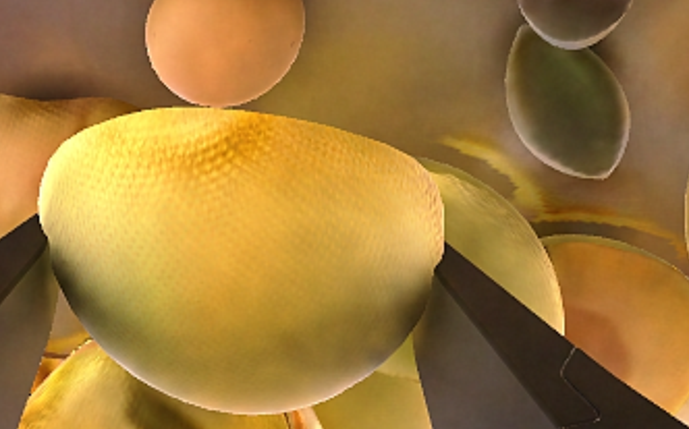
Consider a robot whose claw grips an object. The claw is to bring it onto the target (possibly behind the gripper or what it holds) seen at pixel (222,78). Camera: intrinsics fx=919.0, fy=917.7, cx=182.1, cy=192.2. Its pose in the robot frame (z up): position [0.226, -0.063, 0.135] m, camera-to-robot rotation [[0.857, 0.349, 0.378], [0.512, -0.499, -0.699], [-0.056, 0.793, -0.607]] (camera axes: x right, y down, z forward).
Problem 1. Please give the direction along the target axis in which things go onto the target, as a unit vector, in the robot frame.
[0.00, 0.00, -1.00]

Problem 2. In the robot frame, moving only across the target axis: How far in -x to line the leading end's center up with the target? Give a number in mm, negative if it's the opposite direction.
1

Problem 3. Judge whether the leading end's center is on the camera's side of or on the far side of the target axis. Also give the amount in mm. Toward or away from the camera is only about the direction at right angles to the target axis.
3 mm to the camera's side

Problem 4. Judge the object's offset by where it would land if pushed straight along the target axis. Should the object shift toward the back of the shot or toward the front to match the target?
Toward the back

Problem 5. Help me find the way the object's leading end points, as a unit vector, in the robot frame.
[-0.03, 0.06, -1.00]

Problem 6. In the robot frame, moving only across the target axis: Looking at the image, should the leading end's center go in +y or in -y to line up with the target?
-y

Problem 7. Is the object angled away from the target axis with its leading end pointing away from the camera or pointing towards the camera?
towards

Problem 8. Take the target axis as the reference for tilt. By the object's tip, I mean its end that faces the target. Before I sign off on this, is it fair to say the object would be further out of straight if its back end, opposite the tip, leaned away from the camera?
Yes

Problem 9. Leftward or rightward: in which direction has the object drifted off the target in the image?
Rightward

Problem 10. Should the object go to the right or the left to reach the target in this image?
The left

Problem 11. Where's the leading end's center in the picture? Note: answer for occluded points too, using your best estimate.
[236, 214]

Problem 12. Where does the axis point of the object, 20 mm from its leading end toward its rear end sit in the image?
[232, 327]

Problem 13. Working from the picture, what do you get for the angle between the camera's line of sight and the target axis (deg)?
45

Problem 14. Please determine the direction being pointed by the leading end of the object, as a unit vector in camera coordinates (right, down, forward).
[0.07, -0.83, 0.55]

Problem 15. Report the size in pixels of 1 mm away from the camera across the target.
3.8

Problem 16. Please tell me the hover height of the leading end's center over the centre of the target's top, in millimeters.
33

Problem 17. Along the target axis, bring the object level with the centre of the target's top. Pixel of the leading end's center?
[240, 69]

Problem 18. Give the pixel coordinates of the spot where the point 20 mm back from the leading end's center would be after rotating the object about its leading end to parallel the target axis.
[234, 323]
